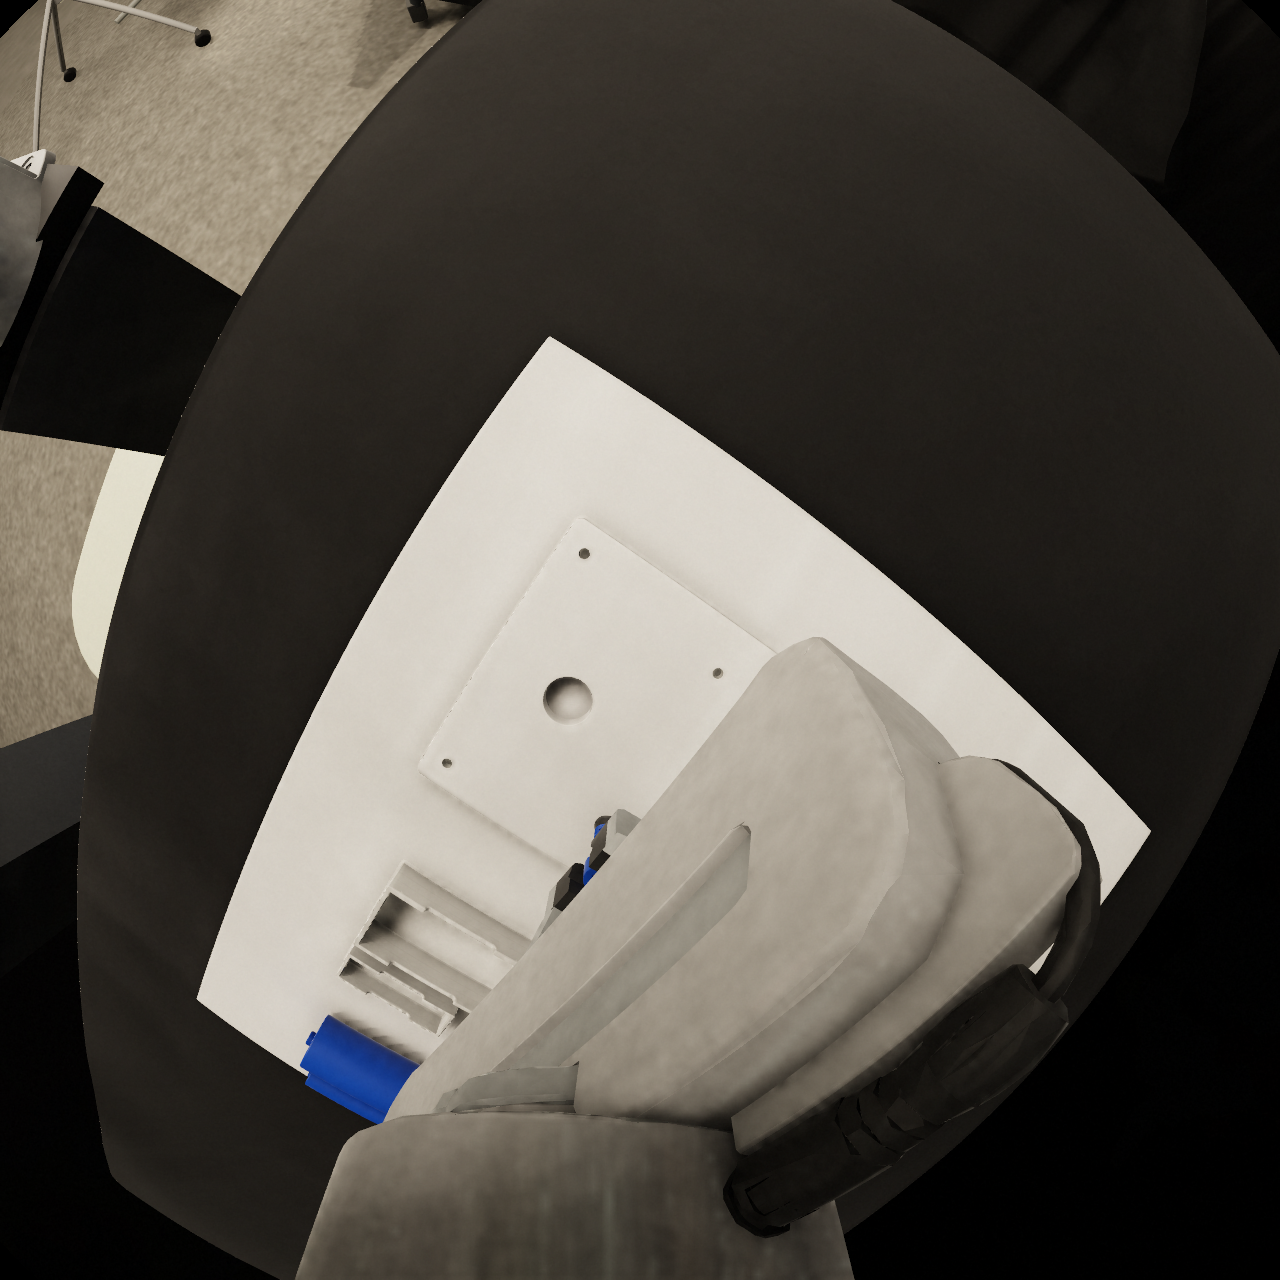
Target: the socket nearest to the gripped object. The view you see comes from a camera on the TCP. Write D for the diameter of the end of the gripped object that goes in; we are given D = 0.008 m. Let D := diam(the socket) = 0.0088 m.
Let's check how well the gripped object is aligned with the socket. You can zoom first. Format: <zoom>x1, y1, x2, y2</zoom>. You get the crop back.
<zoom>570, 770, 670, 870</zoom>
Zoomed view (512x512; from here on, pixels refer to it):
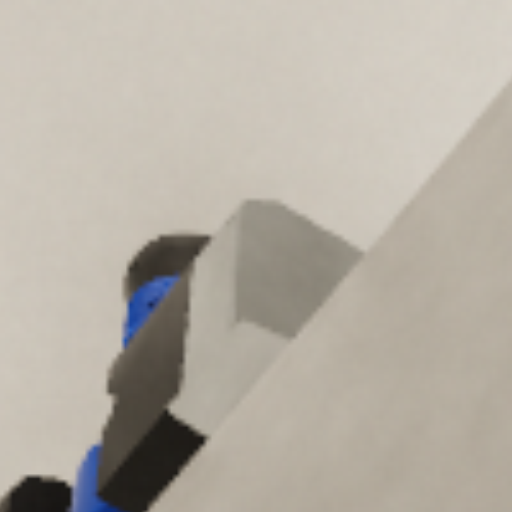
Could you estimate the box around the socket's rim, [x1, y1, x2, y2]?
[125, 234, 249, 345]
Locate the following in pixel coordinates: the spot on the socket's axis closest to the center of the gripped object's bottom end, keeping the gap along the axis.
(184, 348)
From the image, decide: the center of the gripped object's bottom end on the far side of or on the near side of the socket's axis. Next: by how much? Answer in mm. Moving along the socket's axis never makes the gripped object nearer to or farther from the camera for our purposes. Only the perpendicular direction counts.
near side, 2.0 mm
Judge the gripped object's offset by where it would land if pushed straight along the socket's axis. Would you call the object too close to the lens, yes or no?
Yes
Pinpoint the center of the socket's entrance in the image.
(187, 290)
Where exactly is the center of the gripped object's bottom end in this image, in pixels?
(183, 322)
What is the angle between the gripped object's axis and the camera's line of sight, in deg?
33°
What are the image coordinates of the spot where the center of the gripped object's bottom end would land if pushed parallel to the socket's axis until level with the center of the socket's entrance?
(186, 265)
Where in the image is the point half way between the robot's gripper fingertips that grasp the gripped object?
(178, 448)
